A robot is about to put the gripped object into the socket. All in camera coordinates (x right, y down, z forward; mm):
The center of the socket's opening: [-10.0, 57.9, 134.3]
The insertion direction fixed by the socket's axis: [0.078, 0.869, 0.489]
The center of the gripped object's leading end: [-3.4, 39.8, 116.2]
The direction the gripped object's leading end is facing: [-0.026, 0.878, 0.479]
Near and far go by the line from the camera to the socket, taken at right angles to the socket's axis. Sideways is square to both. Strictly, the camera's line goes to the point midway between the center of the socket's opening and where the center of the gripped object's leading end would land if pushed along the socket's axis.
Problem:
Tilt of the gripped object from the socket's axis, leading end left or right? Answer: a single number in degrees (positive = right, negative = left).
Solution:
-6

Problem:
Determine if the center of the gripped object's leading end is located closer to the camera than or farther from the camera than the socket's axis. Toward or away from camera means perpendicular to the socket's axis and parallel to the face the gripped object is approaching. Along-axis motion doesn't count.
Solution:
Closer

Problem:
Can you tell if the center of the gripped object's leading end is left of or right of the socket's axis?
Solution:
Right
